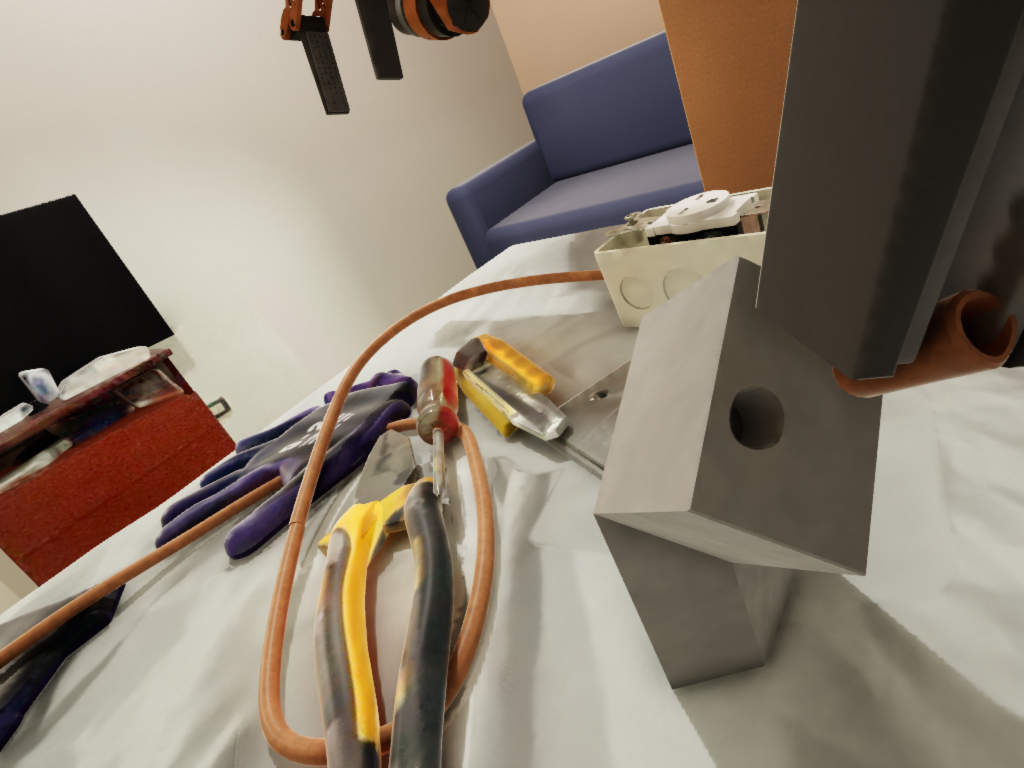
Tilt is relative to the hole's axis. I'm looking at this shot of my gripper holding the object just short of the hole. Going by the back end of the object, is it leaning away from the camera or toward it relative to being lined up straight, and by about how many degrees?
Toward the camera, 7°
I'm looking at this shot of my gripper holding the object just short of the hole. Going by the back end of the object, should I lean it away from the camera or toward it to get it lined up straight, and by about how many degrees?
Away from the camera, 7°
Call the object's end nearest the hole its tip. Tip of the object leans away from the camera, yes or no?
Yes
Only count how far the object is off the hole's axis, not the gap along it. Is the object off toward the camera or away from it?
toward
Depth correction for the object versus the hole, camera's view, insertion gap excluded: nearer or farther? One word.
farther
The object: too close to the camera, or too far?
Too close
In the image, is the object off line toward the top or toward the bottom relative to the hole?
Toward the top
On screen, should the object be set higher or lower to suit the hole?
lower
